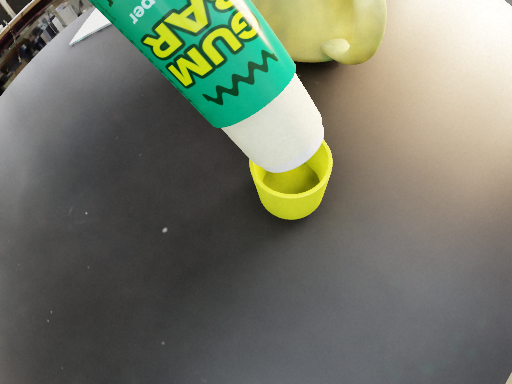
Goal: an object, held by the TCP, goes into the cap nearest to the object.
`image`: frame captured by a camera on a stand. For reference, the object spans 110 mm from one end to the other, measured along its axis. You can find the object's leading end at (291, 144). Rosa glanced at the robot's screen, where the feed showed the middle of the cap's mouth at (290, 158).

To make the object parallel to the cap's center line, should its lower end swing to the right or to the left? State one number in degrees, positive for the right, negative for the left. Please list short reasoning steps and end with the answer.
Lower end at (291, 144)
50 mm back along its center line: (190, 19)
If it were straight, that would be at (284, 0)
The difference has a component of 107.6 px to the left
At about 4.57 px/mm, that's 107.6 / 4.57 = 23.5 mm
Its rear end leans asin(23.5 / 50) = 28° that way, so its lower end points to the right
Answer: -28
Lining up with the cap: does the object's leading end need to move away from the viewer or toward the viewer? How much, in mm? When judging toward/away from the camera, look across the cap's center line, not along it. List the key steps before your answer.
Lower end at (291, 144), cap at (290, 158)
Gap along the axis ≈ 8.6 mm
Pushed straight in, it lands at (291, 157)
Its miss has a component of 1.6 px away from the viewer
Scale that way ≈ 2.37 px/mm
Offset = 1.6 / 2.37 = 0.7 mm
Answer: 0.7 mm toward
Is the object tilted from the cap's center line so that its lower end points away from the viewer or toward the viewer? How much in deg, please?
16° toward
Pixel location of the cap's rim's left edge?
(253, 159)
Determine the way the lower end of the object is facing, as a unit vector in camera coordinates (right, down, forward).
[0.56, 0.55, 0.62]
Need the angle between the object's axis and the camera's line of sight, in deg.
55
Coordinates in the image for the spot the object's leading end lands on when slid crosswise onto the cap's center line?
(290, 146)
